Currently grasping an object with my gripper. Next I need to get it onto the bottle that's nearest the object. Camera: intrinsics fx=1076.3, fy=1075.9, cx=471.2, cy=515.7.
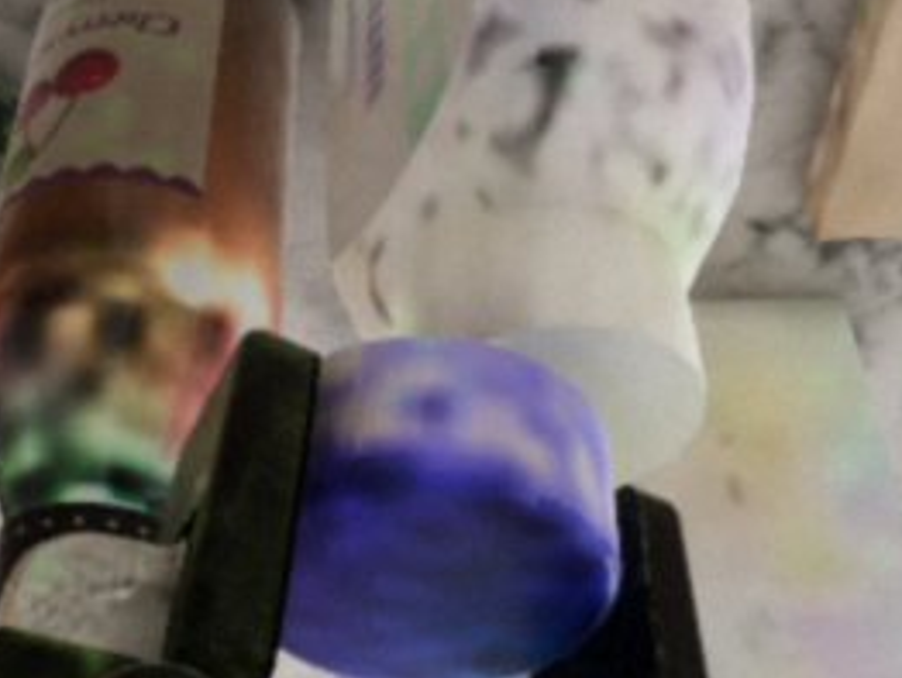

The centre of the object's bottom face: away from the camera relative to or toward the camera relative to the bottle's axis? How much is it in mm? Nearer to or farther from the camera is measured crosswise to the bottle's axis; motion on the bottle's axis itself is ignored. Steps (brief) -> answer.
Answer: Leading end at (428, 467), bottle at (553, 425)
Gap along the axis ≈ 8.7 mm
Pushed straight on, it lands at (426, 402)
Its miss has a component of 31.6 px toward the camera
Scale that way ≈ 5.08 px/mm
Offset = 31.6 / 5.08 = 6.2 mm
=> toward, 6.2 mm

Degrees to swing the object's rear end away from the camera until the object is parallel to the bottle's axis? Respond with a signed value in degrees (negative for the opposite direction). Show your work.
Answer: If it were straight, the object would be seen about 57° from end-on
It's seen about 50° from end-on
Its rear end leans 57 - 50 = 7° toward the camera, so its leading end points away from the camera
=> 7

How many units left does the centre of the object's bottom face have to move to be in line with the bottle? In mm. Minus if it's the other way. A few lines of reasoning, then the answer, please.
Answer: Leading end at (428, 467), bottle at (553, 425)
Gap along the axis ≈ 8.7 mm
Pushed straight on, it lands at (426, 402)
Its miss has a component of 125.0 px left
Scale that way ≈ 8.65 px/mm
Offset = 125.0 / 8.65 = 14.5 mm
=> -14.5

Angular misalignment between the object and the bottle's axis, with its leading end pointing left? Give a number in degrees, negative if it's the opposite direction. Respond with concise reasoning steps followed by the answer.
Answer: Leading end at (428, 467)
10 mm back along its center line: (424, 541)
If it were straight, that would be at (430, 547)
The difference has a component of 5.2 px left
At about 9.6 px/mm, that's 5.2 / 9.6 = 0.5 mm
Its rear end leans asin(0.5 / 10) = 3° that way, so its leading end points right
=> -3

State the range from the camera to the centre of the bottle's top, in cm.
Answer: 12.8 cm

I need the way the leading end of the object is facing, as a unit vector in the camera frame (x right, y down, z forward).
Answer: [0.02, -0.80, 0.61]

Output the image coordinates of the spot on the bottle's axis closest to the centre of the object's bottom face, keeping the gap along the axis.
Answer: (559, 488)

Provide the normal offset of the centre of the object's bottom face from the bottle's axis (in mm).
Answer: 15.7 mm
